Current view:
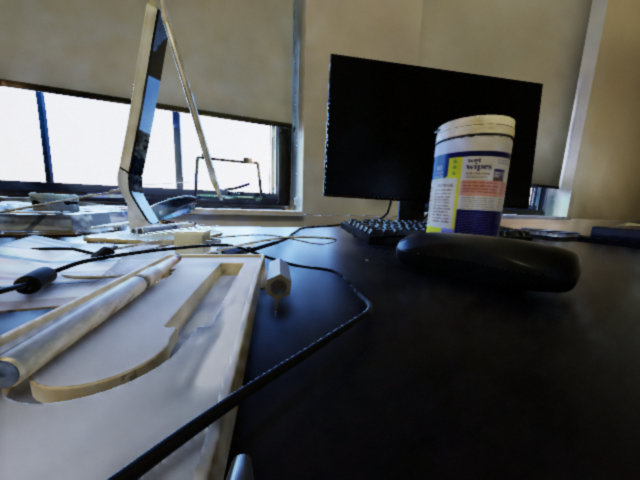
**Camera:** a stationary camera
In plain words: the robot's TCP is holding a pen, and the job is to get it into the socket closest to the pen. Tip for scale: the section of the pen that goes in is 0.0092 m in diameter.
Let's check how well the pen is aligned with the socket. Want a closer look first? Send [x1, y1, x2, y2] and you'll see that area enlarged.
[110, 200, 390, 480]
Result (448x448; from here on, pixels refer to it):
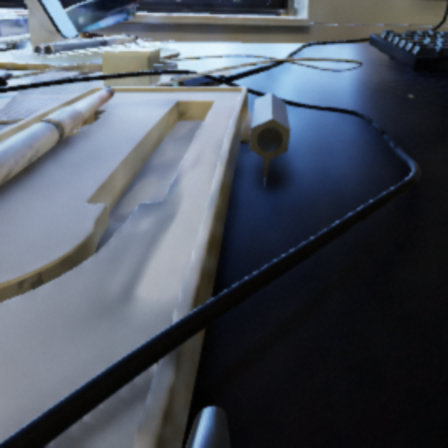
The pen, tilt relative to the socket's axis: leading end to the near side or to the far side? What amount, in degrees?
Unclear from this view: probably between 17.0° to the near side and 28.0° to the far side. I'd look again from closer, or from another side.
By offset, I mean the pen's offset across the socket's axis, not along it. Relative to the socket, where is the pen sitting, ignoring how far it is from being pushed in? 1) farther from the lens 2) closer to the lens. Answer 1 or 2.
1
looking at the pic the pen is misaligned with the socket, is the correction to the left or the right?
to the right
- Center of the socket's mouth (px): (269, 139)
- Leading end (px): (210, 419)
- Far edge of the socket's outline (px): (269, 152)
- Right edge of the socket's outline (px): (282, 140)
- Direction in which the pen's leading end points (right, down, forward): [-0.22, -0.10, 0.97]
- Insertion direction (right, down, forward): [-0.18, -0.15, 0.97]
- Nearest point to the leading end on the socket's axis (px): (274, 383)
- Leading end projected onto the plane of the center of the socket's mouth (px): (247, 150)
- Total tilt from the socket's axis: 3.6°
